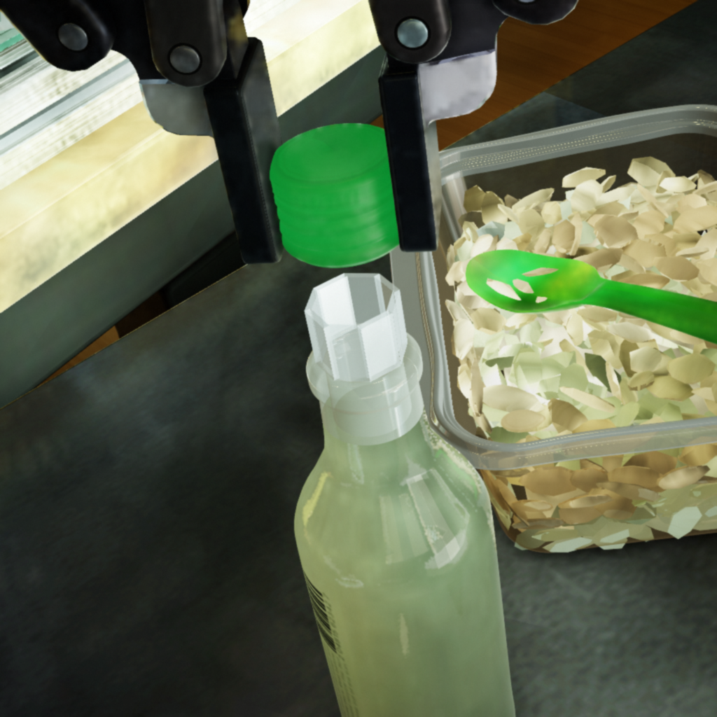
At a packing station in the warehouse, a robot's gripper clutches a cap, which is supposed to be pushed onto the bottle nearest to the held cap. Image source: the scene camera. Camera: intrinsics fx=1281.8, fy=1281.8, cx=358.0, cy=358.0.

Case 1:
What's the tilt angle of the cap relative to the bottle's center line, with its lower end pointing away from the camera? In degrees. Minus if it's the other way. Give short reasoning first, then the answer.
Lower end at (348, 235)
10 mm back along its center line: (340, 189)
If it were straight, that would be at (340, 190)
The difference has a component of 1.3 px away from the camera
At about 2.85 px/mm, that's 1.3 / 2.85 = 0.5 mm
Its top leans asin(0.5 / 10) = 3° that way, so its lower end points toward the camera
=> -3
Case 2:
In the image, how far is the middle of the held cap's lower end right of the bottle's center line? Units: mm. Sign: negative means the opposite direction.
1.6
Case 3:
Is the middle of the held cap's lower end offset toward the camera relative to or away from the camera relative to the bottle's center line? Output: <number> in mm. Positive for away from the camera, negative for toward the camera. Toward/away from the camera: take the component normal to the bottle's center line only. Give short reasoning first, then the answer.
Lower end at (348, 235), bottle at (352, 300)
Gap along the axis ≈ 22.8 mm
Pushed straight on, it lands at (365, 328)
Its miss has a component of 29.7 px toward the camera
Scale that way ≈ 2.95 px/mm
Offset = 29.7 / 2.95 = 10.1 mm
=> -10.1
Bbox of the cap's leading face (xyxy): [284, 201, 413, 272]
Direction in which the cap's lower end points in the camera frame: [0.15, 0.79, 0.60]
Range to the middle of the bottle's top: 26.7 cm
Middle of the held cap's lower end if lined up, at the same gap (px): (335, 208)
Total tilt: 3°
